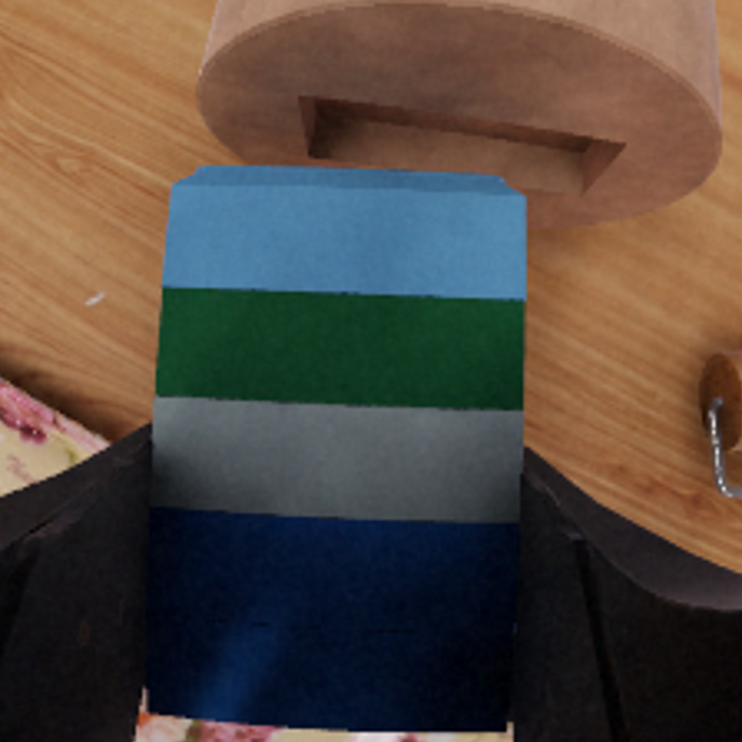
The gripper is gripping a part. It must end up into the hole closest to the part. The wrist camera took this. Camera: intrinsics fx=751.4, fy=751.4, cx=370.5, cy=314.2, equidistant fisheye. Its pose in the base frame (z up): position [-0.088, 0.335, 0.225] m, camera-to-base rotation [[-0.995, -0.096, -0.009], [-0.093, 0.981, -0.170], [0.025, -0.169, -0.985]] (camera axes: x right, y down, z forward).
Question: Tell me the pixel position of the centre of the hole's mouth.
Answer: (455, 149)

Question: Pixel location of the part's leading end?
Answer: (350, 191)

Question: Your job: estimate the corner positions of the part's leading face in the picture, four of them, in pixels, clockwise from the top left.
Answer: (188, 163), (510, 174), (488, 217), (216, 207)

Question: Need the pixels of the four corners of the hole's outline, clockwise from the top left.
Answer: (298, 95), (627, 144), (581, 196), (308, 157)

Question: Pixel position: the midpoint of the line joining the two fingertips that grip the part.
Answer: (340, 427)

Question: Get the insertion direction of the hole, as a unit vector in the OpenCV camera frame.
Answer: [0.13, -0.98, 0.17]

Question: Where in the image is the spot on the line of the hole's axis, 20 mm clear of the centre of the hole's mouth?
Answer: (446, 238)

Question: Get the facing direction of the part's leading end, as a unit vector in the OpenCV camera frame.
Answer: [0.04, -0.99, 0.17]

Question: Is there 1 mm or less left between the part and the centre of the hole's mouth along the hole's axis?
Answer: No

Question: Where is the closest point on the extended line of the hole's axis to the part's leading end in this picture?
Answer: (448, 213)

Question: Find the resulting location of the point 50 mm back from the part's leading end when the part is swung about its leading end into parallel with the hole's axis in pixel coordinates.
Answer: (314, 442)

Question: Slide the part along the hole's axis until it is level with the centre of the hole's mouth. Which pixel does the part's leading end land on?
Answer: (360, 124)

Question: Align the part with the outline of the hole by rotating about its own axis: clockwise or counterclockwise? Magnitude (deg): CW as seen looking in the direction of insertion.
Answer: Clockwise, 0.6 degrees

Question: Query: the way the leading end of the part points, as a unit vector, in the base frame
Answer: [0.05, -1.00, 0.00]

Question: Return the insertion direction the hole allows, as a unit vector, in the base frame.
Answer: [-0.04, -1.00, 0.00]

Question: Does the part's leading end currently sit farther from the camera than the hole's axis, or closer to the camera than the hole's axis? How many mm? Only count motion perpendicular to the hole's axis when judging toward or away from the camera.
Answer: Closer, 6.2 mm

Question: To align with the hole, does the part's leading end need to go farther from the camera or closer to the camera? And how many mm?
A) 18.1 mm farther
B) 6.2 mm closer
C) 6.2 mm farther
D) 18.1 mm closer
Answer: C

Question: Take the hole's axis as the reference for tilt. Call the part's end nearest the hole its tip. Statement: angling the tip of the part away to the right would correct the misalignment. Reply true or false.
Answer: true

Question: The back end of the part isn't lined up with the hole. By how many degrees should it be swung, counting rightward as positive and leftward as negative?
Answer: -5.4°

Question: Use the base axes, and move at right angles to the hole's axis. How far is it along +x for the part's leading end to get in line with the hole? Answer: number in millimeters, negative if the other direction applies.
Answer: -20.6
